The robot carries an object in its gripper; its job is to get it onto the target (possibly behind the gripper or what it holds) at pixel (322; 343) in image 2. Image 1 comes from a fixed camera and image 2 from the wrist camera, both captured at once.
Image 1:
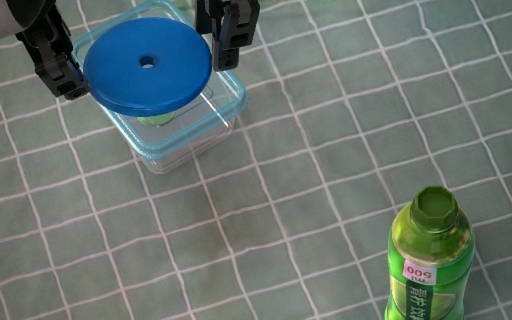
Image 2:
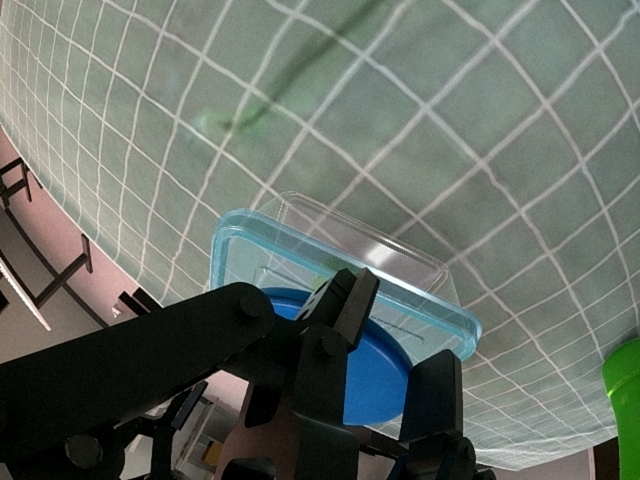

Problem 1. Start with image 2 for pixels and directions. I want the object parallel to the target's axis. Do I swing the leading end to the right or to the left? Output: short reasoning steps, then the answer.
Leading end at (315, 363)
10 mm back along its center line: (307, 377)
If it were straight, that would be at (309, 378)
The difference has a component of 2.1 px to the left
At about 1.93 px/mm, that's 2.1 / 1.93 = 1.1 mm
Its tail end leans asin(1.1 / 10) = 6° that way, so its leading end points to the right
=> left
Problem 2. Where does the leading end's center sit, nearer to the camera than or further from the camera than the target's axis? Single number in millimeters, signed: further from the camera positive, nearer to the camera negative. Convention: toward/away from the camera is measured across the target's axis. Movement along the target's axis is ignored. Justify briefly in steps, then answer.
Image 2: leading end at (315, 363), target at (322, 343)
Image 1: leading end at (148, 70), target at (156, 70)
Let g be the gap along the axis, d the offset away from image 2's camera, and s the offset to the right in image 2
s ≈ 0.0 mm
In image 2 it looks 11.4 mm out along the axis: 0.85 g + 0.52 d = 11.4
In image 1 it looks 0.9 mm out along the axis: 0.59 g - 0.5 d - 0.64 s = 0.9
Solving: g = 8.4 mm, d = 8.1 mm
=> +8.1
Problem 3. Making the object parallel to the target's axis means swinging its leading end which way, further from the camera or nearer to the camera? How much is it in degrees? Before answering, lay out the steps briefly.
Leading end at (315, 363)
10 mm back along its center line: (307, 377)
If it were straight, that would be at (309, 378)
The difference has a component of 0.5 px nearer to the camera
At about 0.75 px/mm, that's 0.5 / 0.75 = 0.7 mm
Its tail end leans asin(0.7 / 10) = 4° that way, so its leading end points further from the camera
=> nearer, 4°
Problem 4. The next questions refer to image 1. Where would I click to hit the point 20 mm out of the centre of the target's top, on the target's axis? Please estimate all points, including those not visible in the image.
(154, 56)
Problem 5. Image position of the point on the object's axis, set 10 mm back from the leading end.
(147, 62)
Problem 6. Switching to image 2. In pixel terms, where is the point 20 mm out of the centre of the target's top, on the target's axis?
(311, 375)
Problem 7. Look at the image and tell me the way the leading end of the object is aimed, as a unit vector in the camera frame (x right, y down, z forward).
[0.37, -0.49, 0.79]
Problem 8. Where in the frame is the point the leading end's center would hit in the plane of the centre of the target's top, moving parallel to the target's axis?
(319, 350)
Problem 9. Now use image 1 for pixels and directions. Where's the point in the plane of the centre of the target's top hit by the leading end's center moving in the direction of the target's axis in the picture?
(148, 76)
